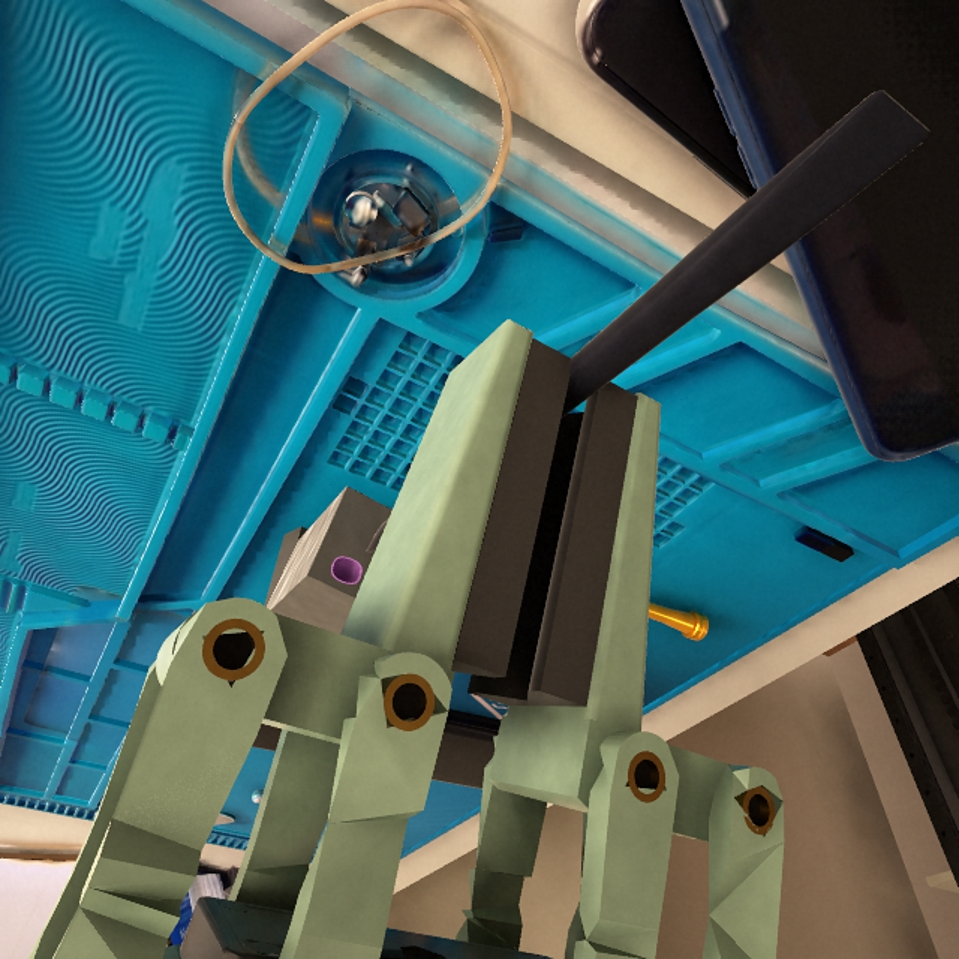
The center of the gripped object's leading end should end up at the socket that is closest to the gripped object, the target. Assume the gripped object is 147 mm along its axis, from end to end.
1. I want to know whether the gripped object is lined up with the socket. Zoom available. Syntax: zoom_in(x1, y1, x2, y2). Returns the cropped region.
zoom_in(290, 530, 440, 680)
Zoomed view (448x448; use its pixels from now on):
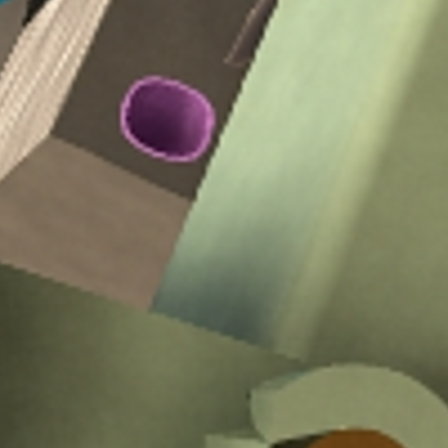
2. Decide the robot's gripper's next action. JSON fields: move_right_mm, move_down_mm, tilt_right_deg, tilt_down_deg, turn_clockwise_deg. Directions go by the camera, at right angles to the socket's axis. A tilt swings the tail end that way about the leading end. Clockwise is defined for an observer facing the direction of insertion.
{"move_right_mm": 5.0, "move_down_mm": -5.3, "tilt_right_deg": 0, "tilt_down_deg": -1, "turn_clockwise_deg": 0}
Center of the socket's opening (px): (167, 119)
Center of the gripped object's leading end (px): (229, 64)
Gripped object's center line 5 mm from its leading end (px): (250, 47)
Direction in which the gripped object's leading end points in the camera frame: [-0.48, 0.37, 0.79]
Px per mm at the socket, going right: 9.5
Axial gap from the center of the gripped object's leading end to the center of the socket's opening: 31 mm
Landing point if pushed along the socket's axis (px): (115, 161)
